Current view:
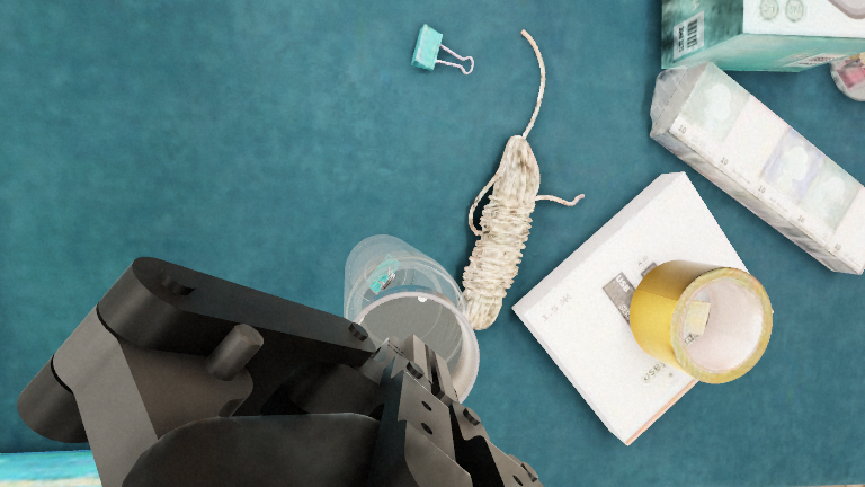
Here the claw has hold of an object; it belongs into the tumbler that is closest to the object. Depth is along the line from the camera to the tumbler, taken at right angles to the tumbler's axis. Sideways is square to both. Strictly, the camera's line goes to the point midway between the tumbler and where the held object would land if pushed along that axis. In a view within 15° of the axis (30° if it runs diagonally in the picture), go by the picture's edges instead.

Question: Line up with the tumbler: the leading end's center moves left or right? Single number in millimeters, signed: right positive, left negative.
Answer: 3.9

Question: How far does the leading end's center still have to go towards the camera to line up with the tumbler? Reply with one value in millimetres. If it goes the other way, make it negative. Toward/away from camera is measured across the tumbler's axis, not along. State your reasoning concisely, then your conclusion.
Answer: Leading end at (410, 341), tumbler at (409, 321)
Gap along the axis ≈ 42.2 mm
Pushed straight in, it lands at (398, 316)
Its miss has a component of 9.6 px towards the camera
Scale that way ≈ 1.92 px/mm
Offset = 9.6 / 1.92 = 5.0 mm
Answer: -5.0

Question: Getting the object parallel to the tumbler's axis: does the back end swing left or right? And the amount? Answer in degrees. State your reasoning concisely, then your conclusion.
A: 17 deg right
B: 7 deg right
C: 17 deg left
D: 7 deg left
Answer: Leading end at (410, 341)
10 mm back along its center line: (410, 349)
If it were straight, that would be at (413, 349)
The difference has a component of 3.1 px left
At about 2.6 px/mm, that's 3.1 / 2.6 = 1.2 mm
Its back end leans asin(1.2 / 10) = 7° that way, so its leading end points right
Answer: B

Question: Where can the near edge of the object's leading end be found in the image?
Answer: (384, 290)

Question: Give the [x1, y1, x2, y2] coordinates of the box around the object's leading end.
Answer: [352, 284, 467, 397]

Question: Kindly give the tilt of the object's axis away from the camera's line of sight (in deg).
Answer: 18

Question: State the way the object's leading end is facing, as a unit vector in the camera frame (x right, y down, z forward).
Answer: [-0.06, -0.09, 0.99]

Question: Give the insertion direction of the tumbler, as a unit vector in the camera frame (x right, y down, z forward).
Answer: [-0.19, -0.08, 0.98]

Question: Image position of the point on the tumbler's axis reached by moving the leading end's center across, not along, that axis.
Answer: (423, 347)

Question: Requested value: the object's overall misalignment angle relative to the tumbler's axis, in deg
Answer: 7
